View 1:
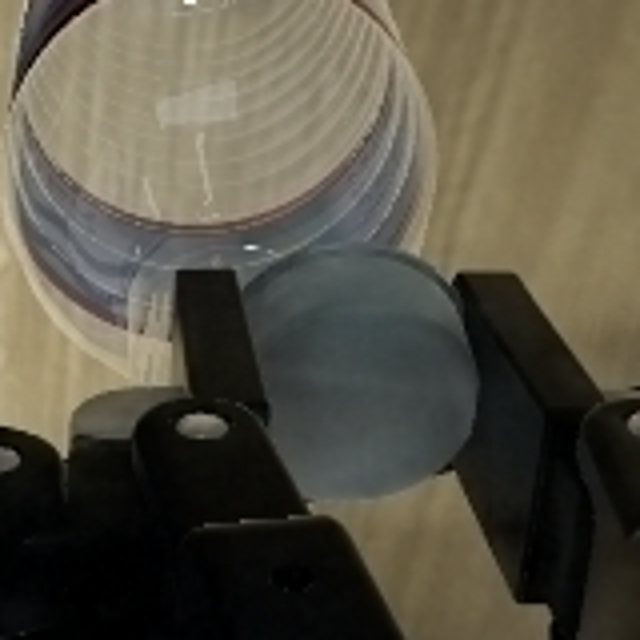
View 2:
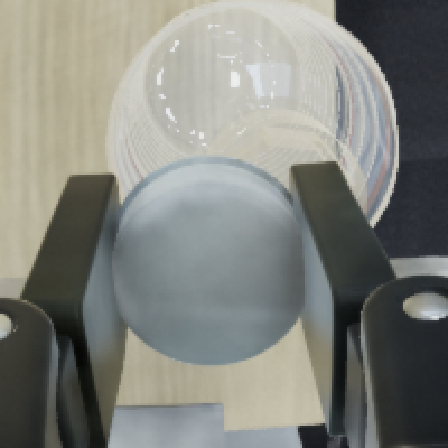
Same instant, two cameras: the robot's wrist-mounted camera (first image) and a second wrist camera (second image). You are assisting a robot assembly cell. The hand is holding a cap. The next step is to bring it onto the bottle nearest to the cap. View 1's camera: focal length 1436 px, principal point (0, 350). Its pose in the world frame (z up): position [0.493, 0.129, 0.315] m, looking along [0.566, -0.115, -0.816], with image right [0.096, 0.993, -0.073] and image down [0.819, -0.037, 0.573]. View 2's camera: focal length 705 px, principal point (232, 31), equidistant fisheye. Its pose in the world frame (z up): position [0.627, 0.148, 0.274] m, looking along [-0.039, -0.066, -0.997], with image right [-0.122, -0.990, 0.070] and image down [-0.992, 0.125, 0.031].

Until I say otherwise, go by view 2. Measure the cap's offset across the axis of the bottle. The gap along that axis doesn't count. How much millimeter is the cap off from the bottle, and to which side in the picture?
12.8 mm to the left

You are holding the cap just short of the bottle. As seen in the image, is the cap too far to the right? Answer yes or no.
No

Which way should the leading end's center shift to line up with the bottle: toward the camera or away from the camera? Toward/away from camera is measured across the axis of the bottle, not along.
toward

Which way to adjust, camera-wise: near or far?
Near.

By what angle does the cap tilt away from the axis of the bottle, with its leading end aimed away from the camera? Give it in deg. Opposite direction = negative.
-1

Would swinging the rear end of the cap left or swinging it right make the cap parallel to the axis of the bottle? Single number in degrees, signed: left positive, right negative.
-1

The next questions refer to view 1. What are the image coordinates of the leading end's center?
(340, 349)

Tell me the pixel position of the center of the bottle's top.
(233, 371)

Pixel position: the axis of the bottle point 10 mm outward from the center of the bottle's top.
(238, 423)

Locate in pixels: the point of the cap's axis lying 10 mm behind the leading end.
(353, 400)

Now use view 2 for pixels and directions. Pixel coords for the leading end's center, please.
(209, 250)

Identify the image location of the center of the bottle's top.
(286, 205)

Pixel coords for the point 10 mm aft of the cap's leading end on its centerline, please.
(211, 275)

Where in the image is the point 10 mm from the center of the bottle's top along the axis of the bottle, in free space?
(296, 225)

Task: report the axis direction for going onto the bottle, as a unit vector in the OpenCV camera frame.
[-0.07, -0.03, 1.00]

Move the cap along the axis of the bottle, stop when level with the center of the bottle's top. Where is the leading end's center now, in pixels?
(209, 244)

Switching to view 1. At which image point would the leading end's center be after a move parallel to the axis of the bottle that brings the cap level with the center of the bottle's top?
(338, 337)

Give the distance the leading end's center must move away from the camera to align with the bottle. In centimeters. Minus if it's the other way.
+0.27

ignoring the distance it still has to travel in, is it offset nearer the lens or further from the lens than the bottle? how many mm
nearer the lens, 2.7 mm
